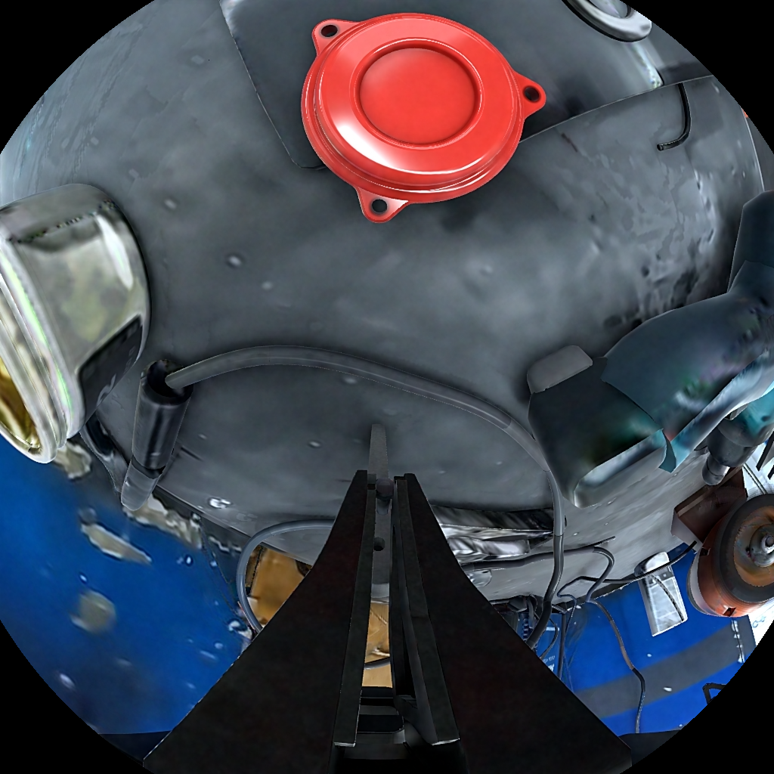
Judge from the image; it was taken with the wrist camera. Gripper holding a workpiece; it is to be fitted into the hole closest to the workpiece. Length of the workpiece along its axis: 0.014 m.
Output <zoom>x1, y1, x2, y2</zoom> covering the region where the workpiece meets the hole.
<zoom>320, 480, 430, 590</zoom>
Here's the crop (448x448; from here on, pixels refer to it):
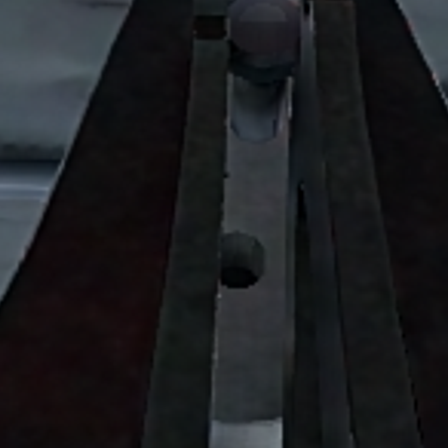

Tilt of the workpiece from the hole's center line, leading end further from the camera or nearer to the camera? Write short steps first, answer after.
Leading end at x=256, y=125
10 mm back along its center line: x=260, y=47
If it were straight, that would be at x=262, y=54
The difference has a component of 7.1 px further from the camera
At about 12.18 px/mm, that's 7.1 / 12.18 = 0.6 mm
Its back end leans asin(0.6 / 10) = 3° that way, so its leading end points nearer to the camera
Answer: Nearer
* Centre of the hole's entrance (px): x=236, y=260
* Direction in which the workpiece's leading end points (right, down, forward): [-0.04, 0.82, 0.57]
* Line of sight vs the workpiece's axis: 33 degrees
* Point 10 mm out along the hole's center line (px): x=239, y=215
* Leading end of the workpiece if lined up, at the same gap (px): x=246, y=126
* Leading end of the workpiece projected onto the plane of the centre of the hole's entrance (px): x=244, y=259
